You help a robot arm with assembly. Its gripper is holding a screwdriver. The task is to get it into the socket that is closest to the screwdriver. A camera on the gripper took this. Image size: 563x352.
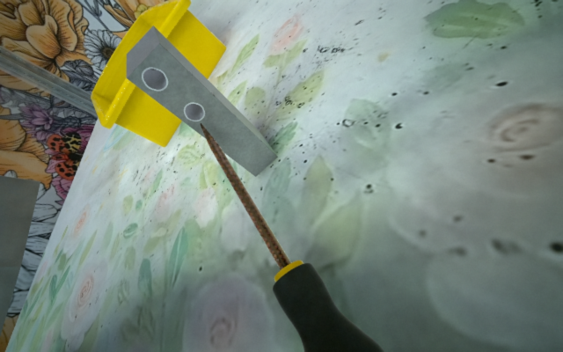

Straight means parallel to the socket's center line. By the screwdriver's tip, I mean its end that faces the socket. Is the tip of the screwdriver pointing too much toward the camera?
Yes
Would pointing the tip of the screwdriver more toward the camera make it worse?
Yes
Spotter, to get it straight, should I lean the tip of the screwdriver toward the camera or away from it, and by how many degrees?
Away from the camera, 11°
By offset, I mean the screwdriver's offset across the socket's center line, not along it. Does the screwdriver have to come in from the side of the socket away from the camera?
Yes
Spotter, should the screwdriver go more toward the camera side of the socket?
Yes
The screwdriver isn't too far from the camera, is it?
Yes, it is.
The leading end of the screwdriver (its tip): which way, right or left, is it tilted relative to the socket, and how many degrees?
Left, 5°
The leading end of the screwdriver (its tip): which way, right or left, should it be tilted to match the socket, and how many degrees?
Right, 5°
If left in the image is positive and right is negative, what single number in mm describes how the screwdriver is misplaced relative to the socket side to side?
-1.0 mm
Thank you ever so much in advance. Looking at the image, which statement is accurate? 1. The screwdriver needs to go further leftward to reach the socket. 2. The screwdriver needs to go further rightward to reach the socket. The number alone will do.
1
